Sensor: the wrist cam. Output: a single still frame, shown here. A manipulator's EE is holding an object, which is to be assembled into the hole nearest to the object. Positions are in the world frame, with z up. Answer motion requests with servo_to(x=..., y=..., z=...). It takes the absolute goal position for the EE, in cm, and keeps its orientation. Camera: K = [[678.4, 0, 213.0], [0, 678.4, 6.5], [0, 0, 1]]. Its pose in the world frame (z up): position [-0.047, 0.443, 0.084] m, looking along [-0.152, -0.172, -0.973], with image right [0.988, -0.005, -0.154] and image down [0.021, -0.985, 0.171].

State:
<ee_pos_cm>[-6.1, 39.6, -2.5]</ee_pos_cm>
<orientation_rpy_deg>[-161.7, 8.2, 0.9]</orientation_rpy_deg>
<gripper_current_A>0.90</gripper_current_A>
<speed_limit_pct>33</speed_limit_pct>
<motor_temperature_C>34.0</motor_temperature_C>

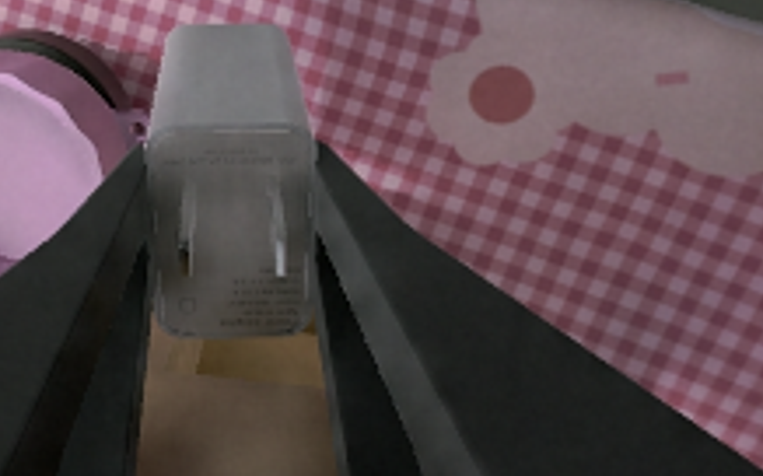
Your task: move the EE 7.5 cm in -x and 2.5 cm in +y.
servo_to(x=-13.6, y=42.1, z=-2.5)
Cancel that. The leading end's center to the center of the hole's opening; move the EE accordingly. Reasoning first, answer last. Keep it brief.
Now at [-6.1, 39.6, -2.5]
Move by [0.5, -1.2, -0.4]
x: -6.1 + 0.5 = -5.6
y: 39.6 - 1.2 = 38.4
z: -2.5 - 0.4 = -2.9
Final answer: servo_to(x=-5.6, y=38.4, z=-2.9)
